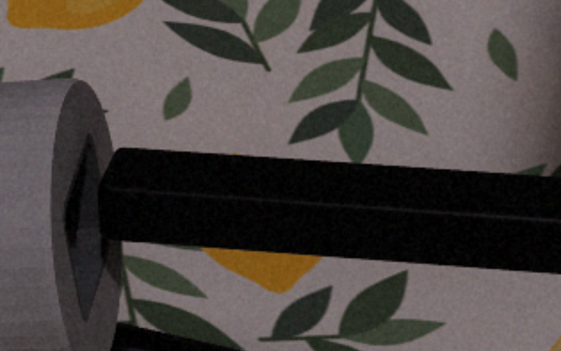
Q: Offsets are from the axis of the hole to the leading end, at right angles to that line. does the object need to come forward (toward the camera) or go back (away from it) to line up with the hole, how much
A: forward, 1 mm
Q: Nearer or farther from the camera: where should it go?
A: nearer
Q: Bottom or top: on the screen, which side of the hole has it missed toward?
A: top
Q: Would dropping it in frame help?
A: Yes
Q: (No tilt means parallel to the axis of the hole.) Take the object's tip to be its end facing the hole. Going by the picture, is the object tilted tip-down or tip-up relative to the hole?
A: tip-up
